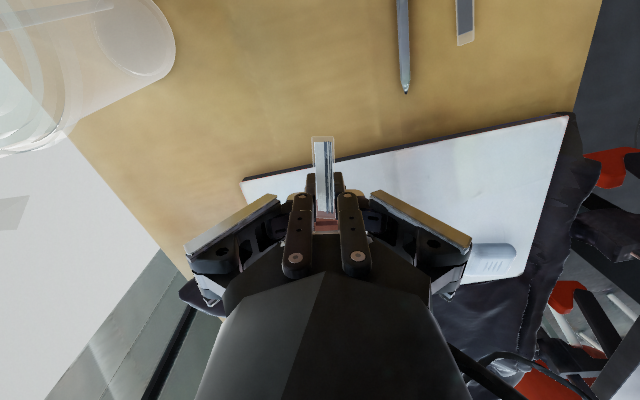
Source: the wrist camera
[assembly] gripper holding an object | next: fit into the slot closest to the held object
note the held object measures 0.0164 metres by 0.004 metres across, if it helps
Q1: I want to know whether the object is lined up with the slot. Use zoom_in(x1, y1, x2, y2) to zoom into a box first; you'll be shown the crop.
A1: zoom_in(270, 140, 370, 240)
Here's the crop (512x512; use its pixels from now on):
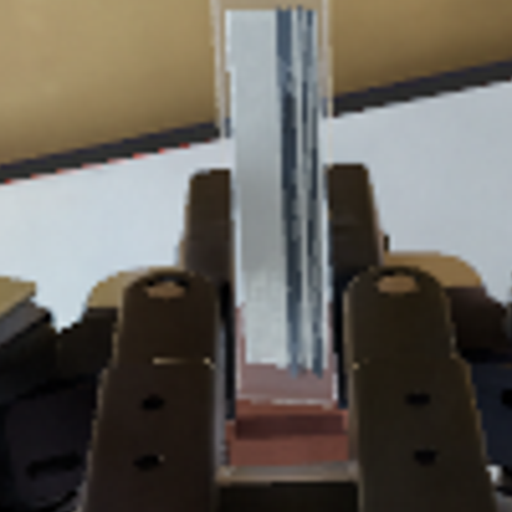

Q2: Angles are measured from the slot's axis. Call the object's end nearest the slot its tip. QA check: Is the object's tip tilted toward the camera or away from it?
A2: The tip is tilted 7° toward the camera.

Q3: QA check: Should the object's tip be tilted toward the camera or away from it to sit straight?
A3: The tip should be tilted 7° away from the camera.

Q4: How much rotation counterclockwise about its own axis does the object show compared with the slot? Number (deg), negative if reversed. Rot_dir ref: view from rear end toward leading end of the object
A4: -12

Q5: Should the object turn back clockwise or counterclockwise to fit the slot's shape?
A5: counterclockwise

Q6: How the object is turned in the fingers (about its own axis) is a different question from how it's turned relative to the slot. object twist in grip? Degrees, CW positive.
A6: +12°
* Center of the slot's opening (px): (289, 426)
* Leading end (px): (287, 398)
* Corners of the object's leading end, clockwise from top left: (241, 389), (338, 395), (334, 407), (235, 401)
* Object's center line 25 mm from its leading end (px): (281, 257)
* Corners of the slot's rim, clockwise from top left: (233, 417), (344, 413), (346, 435), (233, 439)
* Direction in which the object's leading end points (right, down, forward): [0.05, 0.90, 0.43]
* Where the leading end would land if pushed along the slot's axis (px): (287, 418)
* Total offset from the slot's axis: 2 mm
